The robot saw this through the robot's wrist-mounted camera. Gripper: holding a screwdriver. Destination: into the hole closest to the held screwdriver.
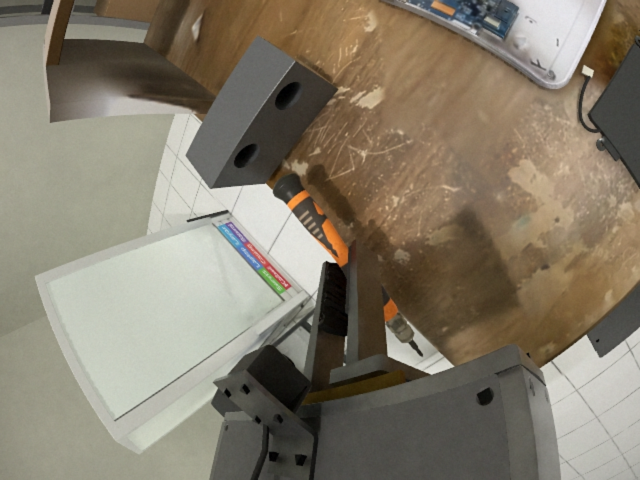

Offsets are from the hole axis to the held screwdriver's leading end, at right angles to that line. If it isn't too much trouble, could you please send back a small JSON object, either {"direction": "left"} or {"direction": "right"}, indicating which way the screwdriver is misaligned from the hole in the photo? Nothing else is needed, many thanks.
{"direction": "right"}
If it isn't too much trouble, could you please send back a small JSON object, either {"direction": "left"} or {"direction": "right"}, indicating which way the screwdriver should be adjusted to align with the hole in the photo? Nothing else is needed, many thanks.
{"direction": "left"}
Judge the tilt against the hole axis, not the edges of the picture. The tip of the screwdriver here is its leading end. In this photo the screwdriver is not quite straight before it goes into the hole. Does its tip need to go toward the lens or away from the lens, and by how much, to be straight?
Away from the lens, 8°
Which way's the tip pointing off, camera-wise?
Toward the camera.
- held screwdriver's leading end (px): (280, 178)
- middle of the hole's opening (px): (247, 156)
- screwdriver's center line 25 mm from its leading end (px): (305, 208)
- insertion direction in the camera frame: [-0.66, -0.74, 0.15]
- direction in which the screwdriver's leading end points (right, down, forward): [-0.62, -0.78, 0.01]
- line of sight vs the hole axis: 58°
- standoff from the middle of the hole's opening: 30.2 mm
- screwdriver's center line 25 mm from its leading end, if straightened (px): (306, 206)
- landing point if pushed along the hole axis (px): (253, 149)
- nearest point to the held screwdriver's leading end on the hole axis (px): (273, 185)
